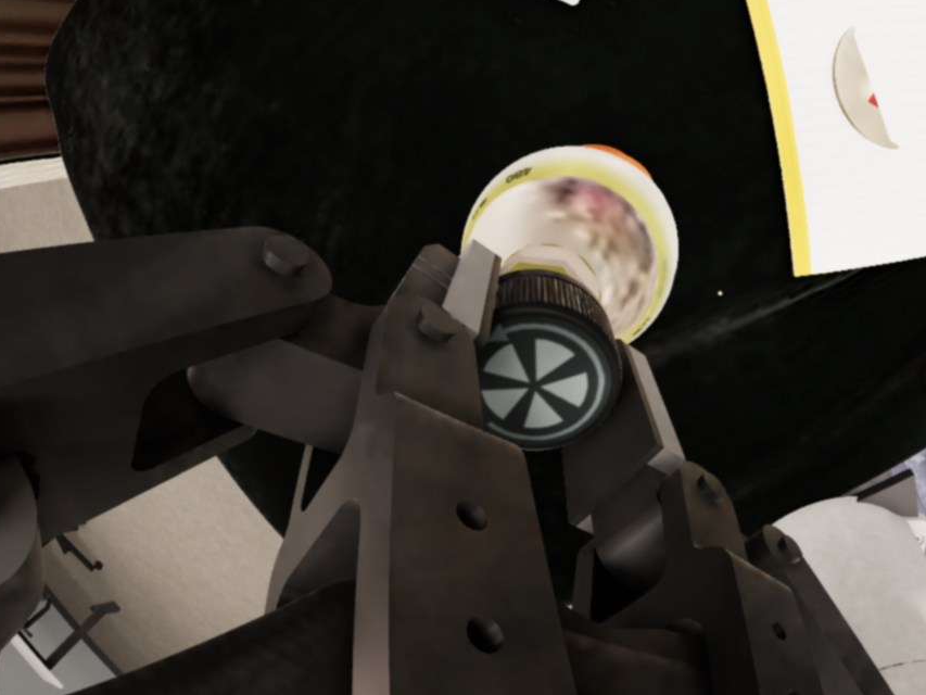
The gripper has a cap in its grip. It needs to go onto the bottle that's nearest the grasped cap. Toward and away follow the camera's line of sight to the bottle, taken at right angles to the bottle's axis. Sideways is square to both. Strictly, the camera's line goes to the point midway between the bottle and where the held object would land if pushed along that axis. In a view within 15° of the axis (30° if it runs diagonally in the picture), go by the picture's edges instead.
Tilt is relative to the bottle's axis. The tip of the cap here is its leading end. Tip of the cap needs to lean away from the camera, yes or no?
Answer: Yes
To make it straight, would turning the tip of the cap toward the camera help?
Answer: No
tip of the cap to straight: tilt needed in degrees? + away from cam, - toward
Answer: +2°
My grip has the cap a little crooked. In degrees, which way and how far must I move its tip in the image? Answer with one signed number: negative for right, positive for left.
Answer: -12°
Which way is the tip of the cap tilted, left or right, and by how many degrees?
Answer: Left, 12 degrees
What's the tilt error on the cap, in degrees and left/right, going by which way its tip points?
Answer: 12° left
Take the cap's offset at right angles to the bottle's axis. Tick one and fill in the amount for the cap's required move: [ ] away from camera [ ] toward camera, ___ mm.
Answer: Toward camera, 4.1 mm
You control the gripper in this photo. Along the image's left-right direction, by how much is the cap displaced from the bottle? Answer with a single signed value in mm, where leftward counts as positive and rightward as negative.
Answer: -2.1 mm
